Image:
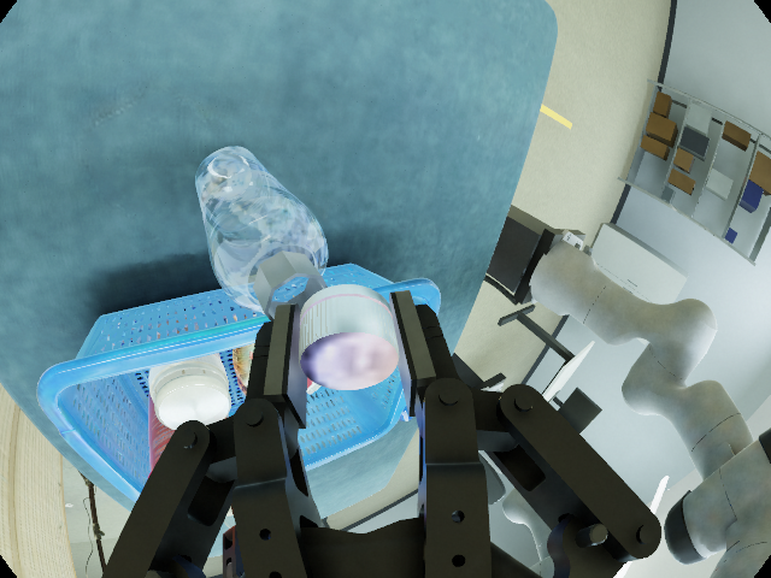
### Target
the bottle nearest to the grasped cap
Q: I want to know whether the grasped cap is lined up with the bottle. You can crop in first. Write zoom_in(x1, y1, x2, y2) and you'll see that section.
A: zoom_in(230, 250, 430, 450)
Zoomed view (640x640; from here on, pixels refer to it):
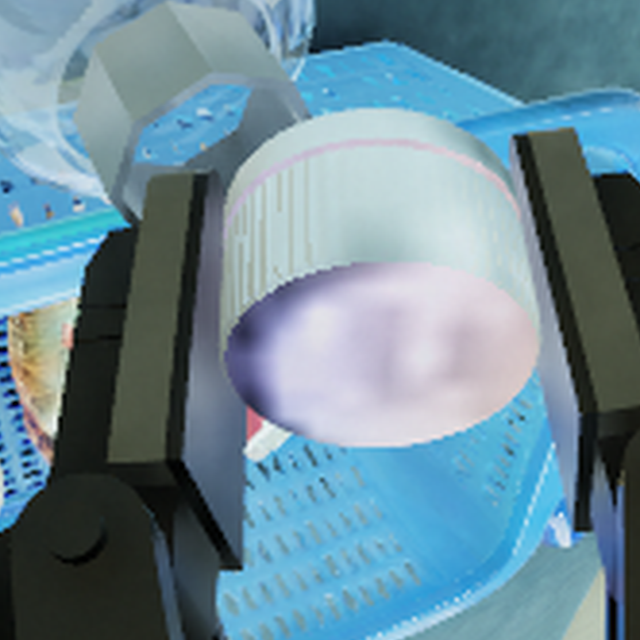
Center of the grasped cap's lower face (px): [372, 220]
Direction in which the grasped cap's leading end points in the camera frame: [-0.13, -0.65, 0.75]
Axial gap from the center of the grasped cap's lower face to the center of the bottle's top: 16.0 mm
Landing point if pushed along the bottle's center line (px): [310, 138]
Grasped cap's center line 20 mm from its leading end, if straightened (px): [468, 343]
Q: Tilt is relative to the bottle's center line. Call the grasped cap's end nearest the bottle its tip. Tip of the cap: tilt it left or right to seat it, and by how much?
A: Left by 24°
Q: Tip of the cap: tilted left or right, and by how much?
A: Right by 24°
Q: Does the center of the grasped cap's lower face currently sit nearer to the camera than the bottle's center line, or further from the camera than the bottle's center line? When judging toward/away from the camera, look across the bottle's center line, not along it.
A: Further
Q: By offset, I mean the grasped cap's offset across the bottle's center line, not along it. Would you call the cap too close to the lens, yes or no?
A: No
